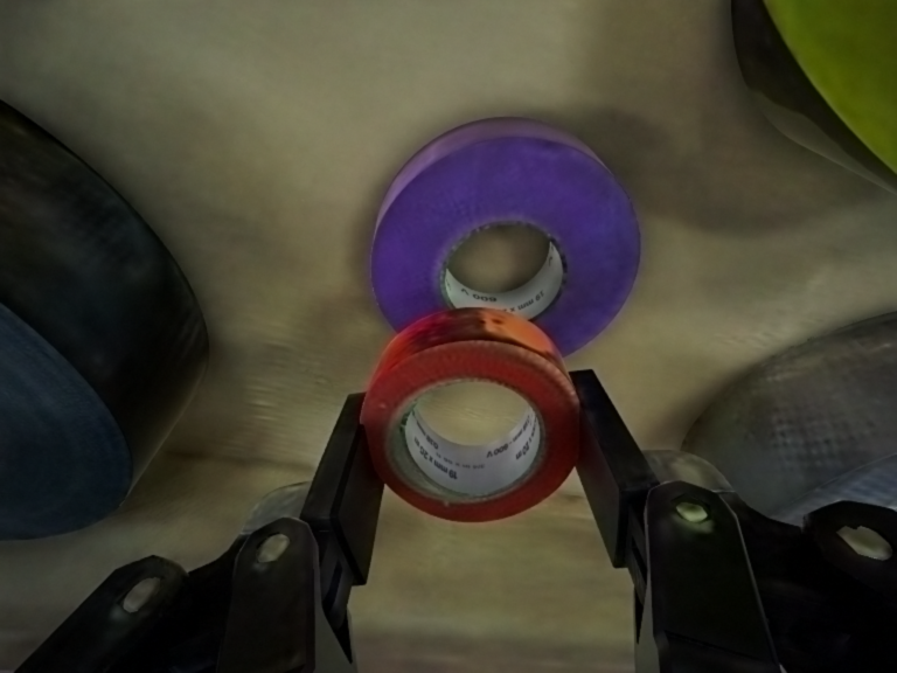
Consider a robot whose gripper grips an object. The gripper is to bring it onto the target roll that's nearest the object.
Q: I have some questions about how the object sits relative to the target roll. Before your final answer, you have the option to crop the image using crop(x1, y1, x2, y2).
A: crop(230, 30, 730, 530)
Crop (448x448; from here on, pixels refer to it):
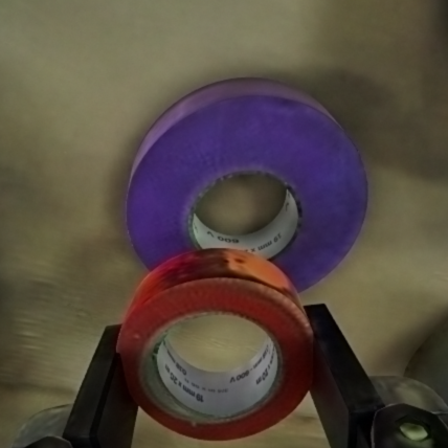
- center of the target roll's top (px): (246, 224)
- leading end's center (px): (216, 329)
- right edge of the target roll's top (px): (370, 209)
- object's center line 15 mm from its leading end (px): (217, 363)
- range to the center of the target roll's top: 11.7 cm
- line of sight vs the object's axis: 35 degrees
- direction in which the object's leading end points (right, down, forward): [0.02, -0.45, 0.89]
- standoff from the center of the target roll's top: 24 mm
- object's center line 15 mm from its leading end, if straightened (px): (218, 372)

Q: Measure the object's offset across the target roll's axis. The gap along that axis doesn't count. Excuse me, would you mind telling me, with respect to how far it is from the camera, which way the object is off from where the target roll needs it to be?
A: Too far from the camera

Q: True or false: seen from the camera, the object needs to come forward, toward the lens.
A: True

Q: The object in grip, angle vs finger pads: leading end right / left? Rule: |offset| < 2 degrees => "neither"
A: neither

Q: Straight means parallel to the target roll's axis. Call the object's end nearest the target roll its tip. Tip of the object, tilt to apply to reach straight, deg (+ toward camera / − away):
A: 13°

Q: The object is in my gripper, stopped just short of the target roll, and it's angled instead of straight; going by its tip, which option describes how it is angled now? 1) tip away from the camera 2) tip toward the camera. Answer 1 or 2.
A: 1

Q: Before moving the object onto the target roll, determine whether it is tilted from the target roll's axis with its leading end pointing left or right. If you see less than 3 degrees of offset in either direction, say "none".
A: none

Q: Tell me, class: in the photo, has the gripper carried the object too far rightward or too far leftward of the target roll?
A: It has carried it too far leftward.
